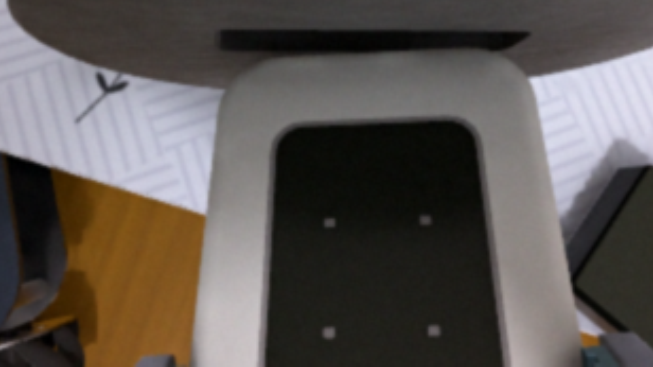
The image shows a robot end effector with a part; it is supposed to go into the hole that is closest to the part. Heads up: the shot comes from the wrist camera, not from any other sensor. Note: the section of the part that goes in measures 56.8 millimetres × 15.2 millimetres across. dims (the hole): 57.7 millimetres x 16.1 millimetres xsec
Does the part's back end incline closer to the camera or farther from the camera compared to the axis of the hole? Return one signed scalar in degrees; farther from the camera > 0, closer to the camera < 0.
-19

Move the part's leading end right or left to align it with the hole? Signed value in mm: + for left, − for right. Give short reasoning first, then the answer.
Leading end at (373, 66), hole at (370, 41)
Gap along the axis ≈ 3.6 mm
Pushed straight in, it lands at (372, 48)
Its miss has a component of 1.5 px right
Scale that way ≈ 5.26 px/mm
Offset = 1.5 / 5.26 = 0.3 mm
So: +0.3

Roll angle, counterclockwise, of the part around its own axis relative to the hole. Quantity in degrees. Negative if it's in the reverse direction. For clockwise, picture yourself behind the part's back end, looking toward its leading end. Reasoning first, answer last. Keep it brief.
Across its leading end, its midline runs from (258, 72) to (491, 60)
Matched to the hole, that would run from (255, 60) to (486, 72)
So it's rolled about 11° counterclockwise
So: +11

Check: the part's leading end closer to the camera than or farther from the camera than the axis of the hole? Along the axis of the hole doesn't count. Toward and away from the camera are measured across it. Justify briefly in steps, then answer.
Leading end at (373, 66), hole at (370, 41)
Gap along the axis ≈ 3.6 mm
Pushed straight in, it lands at (372, 48)
Its miss has a component of 7.1 px farther from the camera
Scale that way ≈ 1.25 px/mm
Offset = 7.1 / 1.25 = 5.7 mm
So: Farther
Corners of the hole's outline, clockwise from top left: (209, 29), (537, 31), (504, 51), (216, 51)
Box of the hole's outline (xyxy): [209, 29, 537, 51]
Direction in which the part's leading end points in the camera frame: [0.00, -0.85, 0.52]
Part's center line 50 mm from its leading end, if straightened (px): (383, 343)
